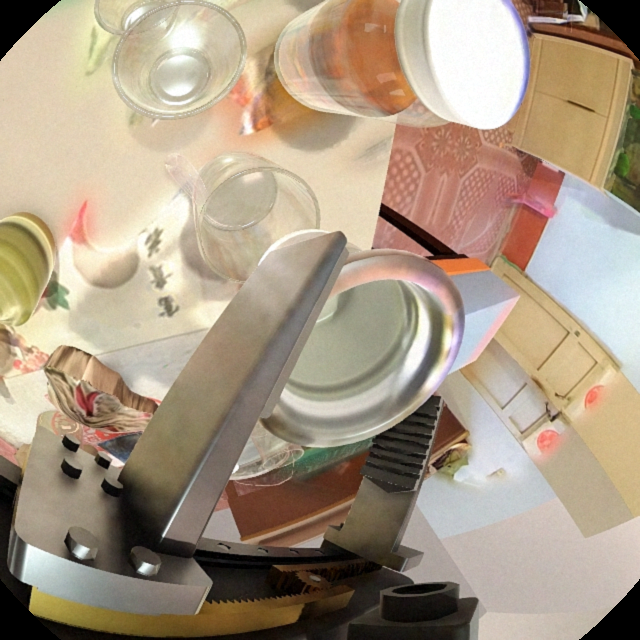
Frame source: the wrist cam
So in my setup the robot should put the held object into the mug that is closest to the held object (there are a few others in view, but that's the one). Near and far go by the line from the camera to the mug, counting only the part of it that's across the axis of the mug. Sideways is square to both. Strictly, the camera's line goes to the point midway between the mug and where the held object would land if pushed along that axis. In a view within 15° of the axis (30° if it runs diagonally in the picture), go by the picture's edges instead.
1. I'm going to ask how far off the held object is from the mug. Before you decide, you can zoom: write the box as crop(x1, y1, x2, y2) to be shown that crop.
crop(100, 80, 460, 440)
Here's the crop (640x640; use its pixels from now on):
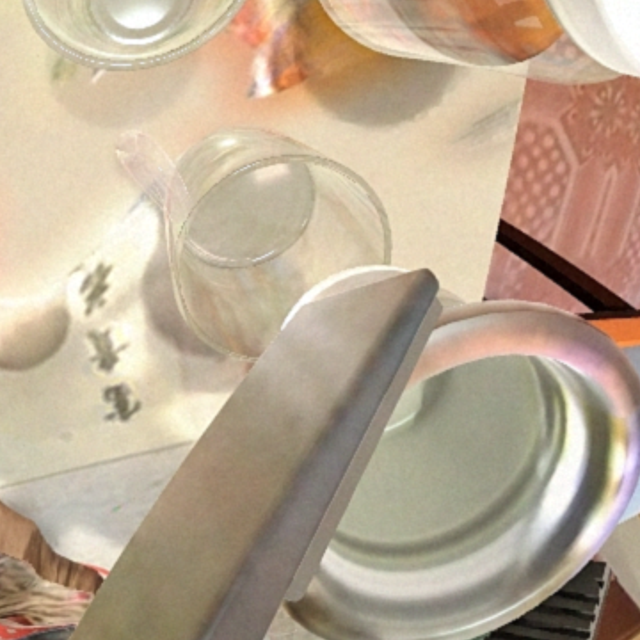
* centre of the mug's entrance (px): (287, 268)
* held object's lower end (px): (368, 357)
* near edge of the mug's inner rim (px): (227, 184)
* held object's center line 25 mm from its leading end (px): (396, 397)
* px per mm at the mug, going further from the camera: 2.7
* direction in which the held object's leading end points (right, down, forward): [-0.31, -0.50, 0.81]
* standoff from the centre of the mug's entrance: 36.1 mm
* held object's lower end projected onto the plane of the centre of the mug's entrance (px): (326, 299)
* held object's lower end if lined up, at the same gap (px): (325, 323)

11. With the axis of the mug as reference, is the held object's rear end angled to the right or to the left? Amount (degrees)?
1.0 degrees left

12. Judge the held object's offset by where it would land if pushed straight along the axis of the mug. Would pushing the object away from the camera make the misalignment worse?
Yes

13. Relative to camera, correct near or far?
Near

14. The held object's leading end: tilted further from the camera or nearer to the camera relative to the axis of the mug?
further

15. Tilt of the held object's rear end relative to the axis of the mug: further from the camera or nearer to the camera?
nearer
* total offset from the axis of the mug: 19.3 mm
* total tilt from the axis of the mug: 14.3 degrees
